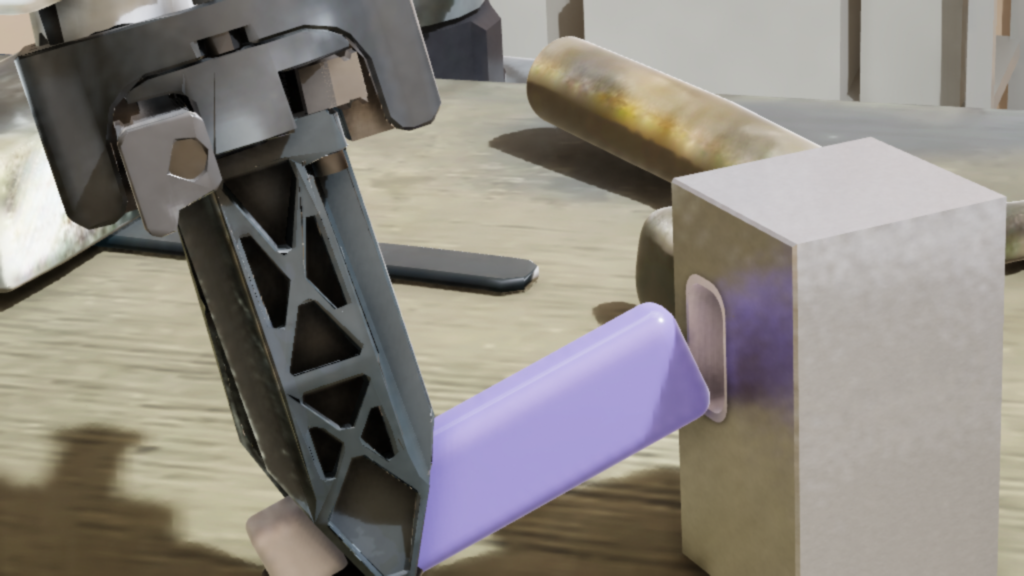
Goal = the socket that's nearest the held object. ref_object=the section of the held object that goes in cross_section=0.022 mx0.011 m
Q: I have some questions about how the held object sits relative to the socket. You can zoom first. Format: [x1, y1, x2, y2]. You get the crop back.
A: [340, 130, 770, 560]
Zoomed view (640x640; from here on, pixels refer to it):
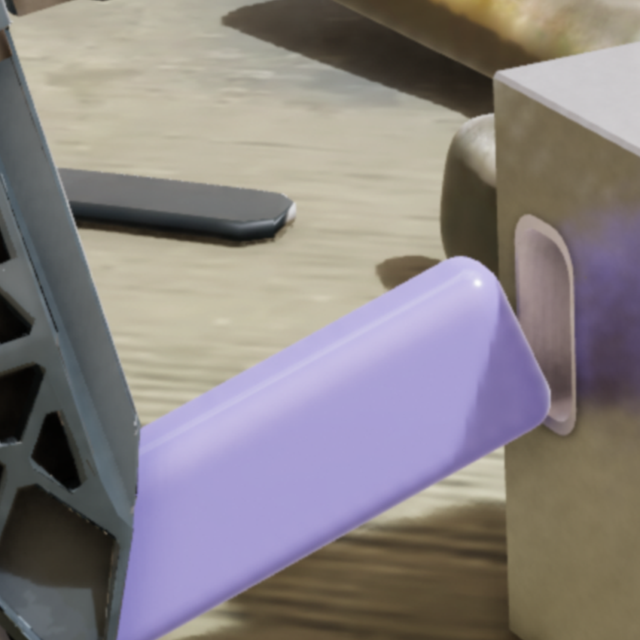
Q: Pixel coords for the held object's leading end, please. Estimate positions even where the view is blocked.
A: [518, 328]
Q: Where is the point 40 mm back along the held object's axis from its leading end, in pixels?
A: [217, 496]
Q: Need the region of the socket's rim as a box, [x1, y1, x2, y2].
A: [518, 228, 572, 421]
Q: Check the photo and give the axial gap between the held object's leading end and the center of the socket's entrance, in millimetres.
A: 3.9 mm
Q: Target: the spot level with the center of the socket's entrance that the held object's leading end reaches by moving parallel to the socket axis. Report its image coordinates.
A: [547, 321]
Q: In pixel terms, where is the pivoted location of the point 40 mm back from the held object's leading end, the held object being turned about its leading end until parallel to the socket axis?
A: [206, 404]
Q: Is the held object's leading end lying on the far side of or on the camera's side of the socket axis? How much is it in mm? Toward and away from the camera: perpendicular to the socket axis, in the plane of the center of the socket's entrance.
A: Camera's side, 0.8 mm
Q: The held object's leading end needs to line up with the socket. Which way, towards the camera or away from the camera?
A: Away
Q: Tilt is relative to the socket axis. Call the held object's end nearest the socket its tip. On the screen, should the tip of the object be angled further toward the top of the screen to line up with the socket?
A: No
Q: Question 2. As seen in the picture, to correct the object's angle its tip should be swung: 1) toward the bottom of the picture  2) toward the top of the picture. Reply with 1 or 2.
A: 1
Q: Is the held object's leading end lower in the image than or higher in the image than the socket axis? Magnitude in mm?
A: Higher, 0.4 mm
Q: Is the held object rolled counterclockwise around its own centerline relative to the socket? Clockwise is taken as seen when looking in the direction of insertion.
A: Yes
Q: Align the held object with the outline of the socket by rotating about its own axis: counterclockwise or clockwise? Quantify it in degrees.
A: Clockwise, 7°
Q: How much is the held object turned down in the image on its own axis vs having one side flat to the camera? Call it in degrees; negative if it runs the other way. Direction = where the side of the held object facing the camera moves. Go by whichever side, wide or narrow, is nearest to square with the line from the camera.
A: 23
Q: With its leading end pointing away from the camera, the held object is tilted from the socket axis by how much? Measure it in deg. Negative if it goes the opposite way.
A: -17
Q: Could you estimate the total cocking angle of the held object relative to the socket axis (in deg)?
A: 23°
